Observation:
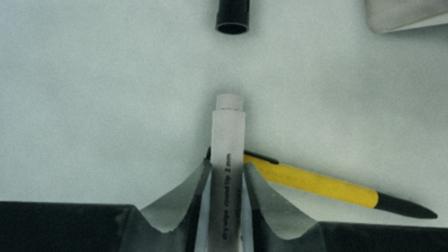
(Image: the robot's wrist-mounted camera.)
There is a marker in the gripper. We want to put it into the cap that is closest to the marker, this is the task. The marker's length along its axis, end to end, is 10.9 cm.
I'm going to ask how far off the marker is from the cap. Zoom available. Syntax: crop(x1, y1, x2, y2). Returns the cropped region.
crop(120, 0, 340, 220)
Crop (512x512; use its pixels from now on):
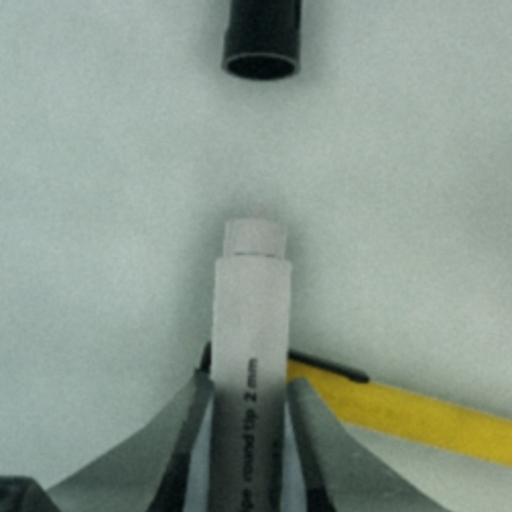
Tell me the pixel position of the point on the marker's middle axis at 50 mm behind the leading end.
(246, 443)
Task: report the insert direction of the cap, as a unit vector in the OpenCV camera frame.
[0.04, -1.00, 0.03]
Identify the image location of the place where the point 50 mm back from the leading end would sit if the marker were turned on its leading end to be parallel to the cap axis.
(249, 439)
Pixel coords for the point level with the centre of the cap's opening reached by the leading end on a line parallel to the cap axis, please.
(263, 75)
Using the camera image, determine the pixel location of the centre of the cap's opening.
(261, 67)
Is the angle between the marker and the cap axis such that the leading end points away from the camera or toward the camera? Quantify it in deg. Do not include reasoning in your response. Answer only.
away, 6°
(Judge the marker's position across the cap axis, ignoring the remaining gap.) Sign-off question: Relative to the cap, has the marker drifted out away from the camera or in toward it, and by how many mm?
Out away from the camera, 5 mm
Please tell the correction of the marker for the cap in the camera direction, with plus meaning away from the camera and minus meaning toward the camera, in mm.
-5 mm
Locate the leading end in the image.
(258, 201)
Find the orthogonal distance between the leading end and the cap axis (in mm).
5 mm
